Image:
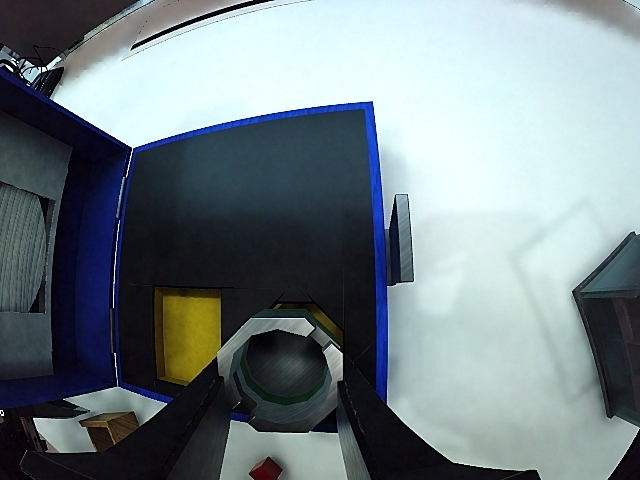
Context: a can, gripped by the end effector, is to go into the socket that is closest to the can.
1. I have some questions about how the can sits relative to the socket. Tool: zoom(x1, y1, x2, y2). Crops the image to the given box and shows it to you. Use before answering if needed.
zoom(230, 260, 390, 420)
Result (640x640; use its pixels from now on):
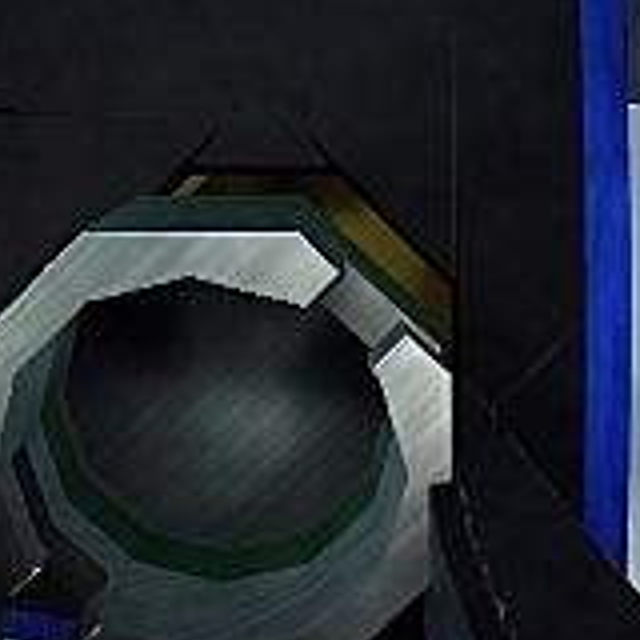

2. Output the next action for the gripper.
Tilt the can's tail end 13° to the left and 3° toward the top of the picture, pivoting on its leading end. Then push it straight in.

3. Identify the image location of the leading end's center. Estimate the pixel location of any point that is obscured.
[226, 385]

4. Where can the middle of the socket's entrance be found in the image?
[259, 360]

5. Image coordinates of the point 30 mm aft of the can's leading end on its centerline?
[197, 478]

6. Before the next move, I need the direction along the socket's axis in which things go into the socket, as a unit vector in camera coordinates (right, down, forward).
[0.19, 0.18, 0.96]

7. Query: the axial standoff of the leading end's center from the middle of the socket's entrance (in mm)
11.8 mm

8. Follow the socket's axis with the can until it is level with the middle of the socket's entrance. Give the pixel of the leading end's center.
[257, 364]

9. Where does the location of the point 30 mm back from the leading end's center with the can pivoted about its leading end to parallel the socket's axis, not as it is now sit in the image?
[117, 456]
